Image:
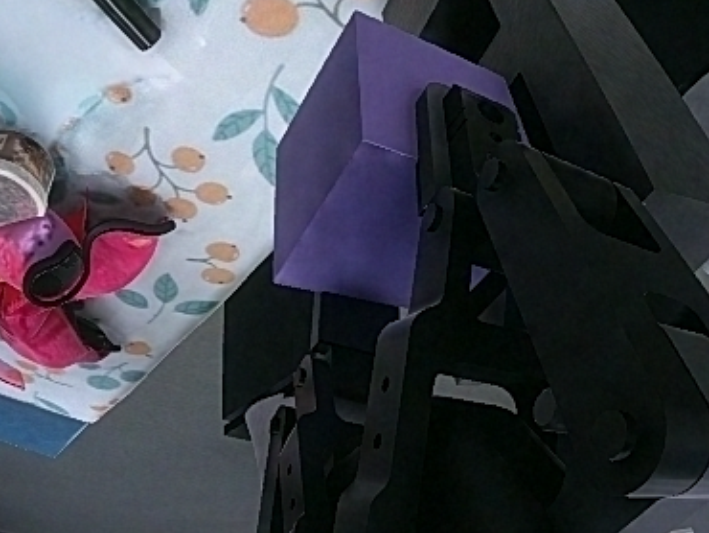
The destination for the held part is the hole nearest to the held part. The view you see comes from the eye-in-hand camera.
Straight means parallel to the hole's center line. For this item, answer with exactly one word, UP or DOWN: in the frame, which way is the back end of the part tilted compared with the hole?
UP

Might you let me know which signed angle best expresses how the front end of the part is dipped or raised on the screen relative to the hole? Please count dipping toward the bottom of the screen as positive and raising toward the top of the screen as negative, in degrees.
+4°

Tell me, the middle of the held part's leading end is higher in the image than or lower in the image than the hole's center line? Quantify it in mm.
Higher, 0.2 mm

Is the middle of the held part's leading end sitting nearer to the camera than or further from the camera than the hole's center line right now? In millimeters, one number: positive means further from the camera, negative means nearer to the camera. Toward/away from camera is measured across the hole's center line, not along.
0.3

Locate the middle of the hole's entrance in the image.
(494, 199)

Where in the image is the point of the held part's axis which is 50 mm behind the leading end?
(311, 144)

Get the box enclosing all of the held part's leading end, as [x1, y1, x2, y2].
[425, 76, 554, 316]

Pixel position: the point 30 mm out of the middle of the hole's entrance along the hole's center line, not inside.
(398, 178)

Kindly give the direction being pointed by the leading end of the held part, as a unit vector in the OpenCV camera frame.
[0.86, 0.28, 0.41]

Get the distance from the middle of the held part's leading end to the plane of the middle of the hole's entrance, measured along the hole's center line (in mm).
5.1 mm

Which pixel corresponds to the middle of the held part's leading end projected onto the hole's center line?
(479, 195)

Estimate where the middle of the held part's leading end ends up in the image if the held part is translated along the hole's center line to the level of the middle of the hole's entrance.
(494, 198)

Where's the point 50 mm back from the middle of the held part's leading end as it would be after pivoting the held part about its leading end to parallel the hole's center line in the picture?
(307, 157)
